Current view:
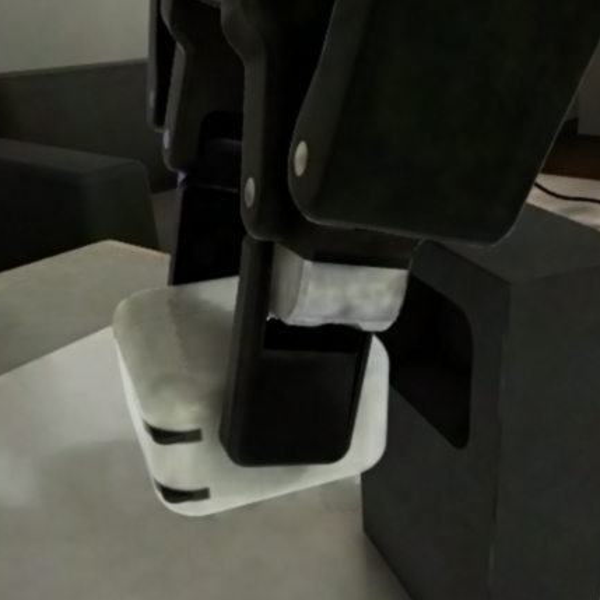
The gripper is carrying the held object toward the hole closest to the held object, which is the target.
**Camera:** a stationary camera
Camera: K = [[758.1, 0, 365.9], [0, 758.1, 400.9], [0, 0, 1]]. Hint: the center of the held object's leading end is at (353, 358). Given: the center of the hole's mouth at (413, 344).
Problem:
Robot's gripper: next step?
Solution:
Twist the held object 4.9° anticlockwise, as seen from its tail end. Then push it straight in.
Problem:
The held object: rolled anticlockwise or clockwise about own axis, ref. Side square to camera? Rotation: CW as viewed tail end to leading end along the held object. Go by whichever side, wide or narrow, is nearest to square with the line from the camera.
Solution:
Clockwise
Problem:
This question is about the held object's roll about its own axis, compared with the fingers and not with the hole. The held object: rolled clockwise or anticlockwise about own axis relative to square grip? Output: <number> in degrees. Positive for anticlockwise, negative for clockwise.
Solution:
-7.1
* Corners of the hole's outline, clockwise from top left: (365, 243), (474, 315), (468, 460), (369, 365)
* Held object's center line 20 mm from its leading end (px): (261, 377)
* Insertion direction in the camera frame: [0.91, -0.23, 0.34]
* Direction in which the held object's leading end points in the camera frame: [0.91, -0.21, 0.34]
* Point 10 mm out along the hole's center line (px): (370, 354)
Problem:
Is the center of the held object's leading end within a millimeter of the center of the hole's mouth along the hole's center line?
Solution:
No
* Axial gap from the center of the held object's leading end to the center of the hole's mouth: 13.8 mm
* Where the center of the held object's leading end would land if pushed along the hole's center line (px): (412, 344)
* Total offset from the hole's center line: 0.2 mm
